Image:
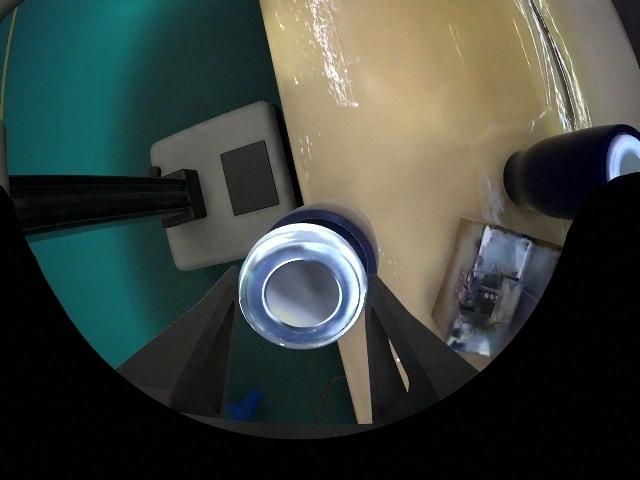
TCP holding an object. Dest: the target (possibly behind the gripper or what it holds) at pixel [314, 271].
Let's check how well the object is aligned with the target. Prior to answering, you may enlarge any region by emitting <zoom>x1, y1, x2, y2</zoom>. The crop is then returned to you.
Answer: <zoom>200, 190, 420, 410</zoom>
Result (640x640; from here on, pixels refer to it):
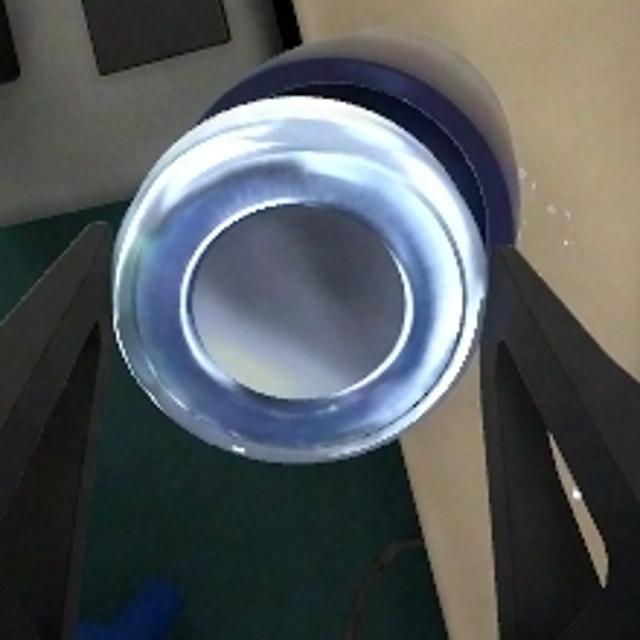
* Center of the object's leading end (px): (298, 272)
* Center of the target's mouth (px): (333, 237)
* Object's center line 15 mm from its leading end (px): (299, 309)
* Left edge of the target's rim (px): (183, 231)
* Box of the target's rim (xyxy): [184, 82, 488, 378]
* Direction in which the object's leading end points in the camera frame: [-0.06, -0.25, 0.97]

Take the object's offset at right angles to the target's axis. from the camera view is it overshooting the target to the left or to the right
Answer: to the left

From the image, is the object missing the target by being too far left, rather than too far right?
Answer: Yes

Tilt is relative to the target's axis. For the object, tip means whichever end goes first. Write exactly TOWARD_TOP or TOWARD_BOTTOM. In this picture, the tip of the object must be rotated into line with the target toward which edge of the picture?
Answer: TOWARD_BOTTOM

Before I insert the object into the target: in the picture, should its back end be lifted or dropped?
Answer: Lifted

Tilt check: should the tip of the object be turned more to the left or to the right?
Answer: right

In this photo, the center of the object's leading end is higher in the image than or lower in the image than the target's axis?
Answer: Higher

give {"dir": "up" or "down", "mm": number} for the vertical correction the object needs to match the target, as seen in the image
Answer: {"dir": "down", "mm": 1.3}
